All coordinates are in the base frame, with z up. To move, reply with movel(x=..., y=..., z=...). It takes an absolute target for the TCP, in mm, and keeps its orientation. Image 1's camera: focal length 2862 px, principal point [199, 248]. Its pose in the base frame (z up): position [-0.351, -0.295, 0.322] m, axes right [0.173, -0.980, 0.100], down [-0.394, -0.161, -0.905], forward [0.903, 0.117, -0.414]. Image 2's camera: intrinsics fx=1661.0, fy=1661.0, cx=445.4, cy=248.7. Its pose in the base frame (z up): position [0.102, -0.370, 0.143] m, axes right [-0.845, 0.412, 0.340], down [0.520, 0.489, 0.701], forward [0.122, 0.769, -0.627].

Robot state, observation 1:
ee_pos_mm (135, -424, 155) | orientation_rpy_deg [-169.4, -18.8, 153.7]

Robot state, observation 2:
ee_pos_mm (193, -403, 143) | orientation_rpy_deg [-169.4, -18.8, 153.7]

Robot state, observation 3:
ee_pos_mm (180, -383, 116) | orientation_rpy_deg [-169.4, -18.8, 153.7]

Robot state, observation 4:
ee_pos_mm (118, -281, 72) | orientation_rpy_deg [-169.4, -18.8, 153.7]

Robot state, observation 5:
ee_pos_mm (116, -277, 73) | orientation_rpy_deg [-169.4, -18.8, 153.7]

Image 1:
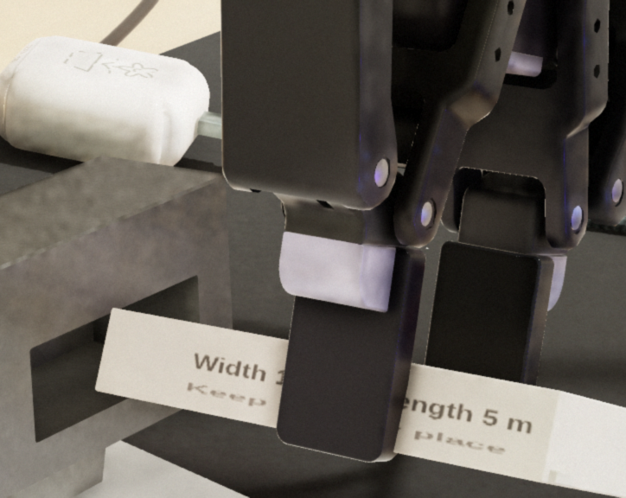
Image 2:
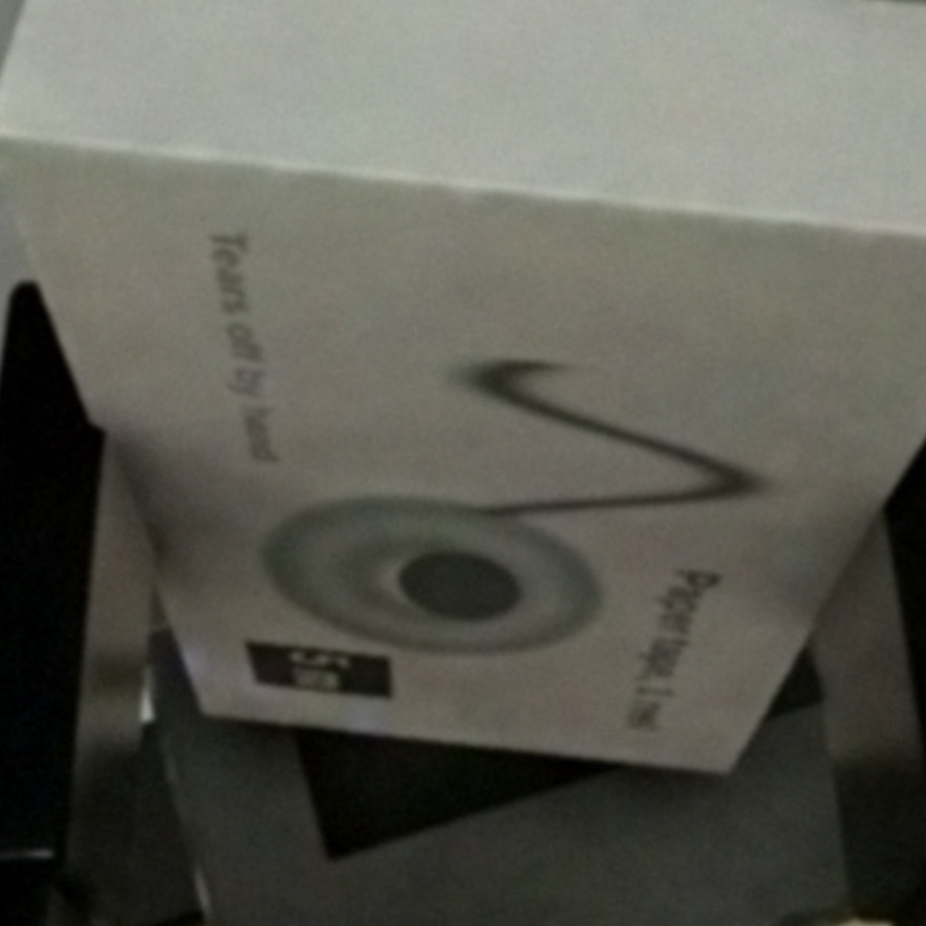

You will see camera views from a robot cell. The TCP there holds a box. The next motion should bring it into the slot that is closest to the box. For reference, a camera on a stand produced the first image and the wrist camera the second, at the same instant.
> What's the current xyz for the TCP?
(116, -277, 73)
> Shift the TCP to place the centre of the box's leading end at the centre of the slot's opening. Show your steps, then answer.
Now at (116, -277, 73)
Move by (-4, 10, 2)
x: 116 - 4 = 112
y: -277 + 10 = -267
z: 73 + 2 = 75
Answer: movel(x=112, y=-267, z=75)
